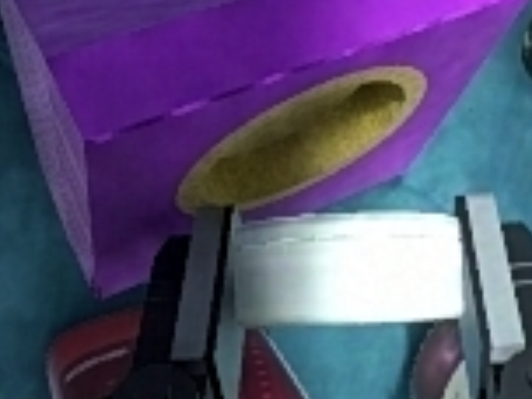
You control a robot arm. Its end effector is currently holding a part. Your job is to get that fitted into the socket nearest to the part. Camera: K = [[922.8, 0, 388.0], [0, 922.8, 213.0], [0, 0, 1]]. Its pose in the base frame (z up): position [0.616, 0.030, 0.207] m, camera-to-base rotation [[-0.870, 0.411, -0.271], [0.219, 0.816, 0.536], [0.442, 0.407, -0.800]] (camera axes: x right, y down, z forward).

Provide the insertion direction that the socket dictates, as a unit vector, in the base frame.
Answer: [0.00, -0.70, -0.72]
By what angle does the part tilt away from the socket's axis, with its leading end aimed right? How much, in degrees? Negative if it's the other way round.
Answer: 26
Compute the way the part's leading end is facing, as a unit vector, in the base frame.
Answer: [-0.40, -0.76, -0.51]
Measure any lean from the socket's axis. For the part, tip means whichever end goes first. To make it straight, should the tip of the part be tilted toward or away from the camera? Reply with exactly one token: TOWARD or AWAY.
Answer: AWAY
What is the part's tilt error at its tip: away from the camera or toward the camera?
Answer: The tip is off by 6° toward the camera.
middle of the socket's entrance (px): x=305, y=146
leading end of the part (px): x=346, y=225
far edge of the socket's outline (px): x=319, y=173
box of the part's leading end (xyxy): [233, 212, 459, 235]
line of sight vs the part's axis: 85 degrees
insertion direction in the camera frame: [-0.47, -0.86, 0.20]
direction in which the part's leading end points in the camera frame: [-0.05, -0.99, 0.11]
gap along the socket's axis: 16.7 mm
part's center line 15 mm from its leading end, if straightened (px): x=386, y=298
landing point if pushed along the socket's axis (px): x=305, y=146
